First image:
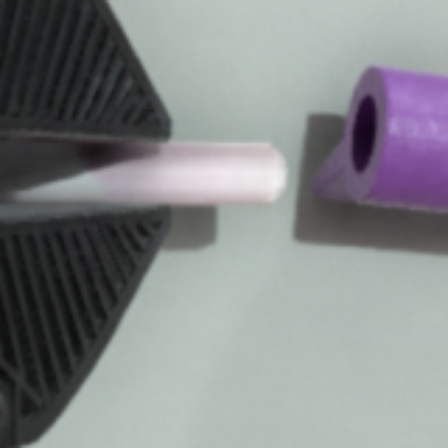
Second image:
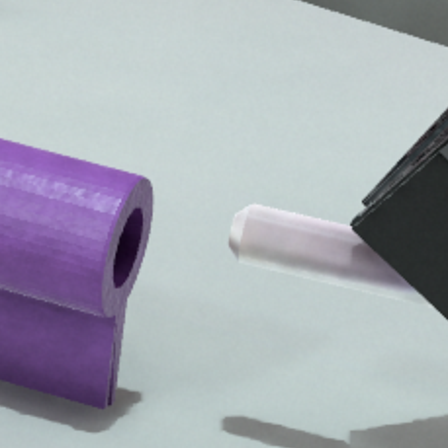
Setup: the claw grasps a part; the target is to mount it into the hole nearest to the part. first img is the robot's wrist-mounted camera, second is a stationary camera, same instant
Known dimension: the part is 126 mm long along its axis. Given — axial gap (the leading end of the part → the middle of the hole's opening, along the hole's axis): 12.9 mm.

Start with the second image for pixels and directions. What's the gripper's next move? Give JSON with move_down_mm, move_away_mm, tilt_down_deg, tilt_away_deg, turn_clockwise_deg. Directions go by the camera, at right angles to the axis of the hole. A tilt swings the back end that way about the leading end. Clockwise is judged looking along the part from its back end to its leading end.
{"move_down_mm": 6.5, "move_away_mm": -6.1, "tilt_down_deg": 2, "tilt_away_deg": -5, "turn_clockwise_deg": 0}
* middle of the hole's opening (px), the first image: (363, 133)
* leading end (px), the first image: (282, 174)
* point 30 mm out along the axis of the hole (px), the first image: (163, 108)
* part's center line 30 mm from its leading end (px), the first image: (66, 172)
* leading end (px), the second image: (232, 229)
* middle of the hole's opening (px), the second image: (128, 247)
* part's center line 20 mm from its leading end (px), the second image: (367, 261)
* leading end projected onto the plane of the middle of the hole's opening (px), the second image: (149, 207)
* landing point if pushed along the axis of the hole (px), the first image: (367, 184)
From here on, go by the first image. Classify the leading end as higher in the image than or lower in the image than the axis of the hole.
lower
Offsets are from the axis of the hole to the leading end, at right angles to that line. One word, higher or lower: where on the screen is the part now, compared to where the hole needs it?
lower
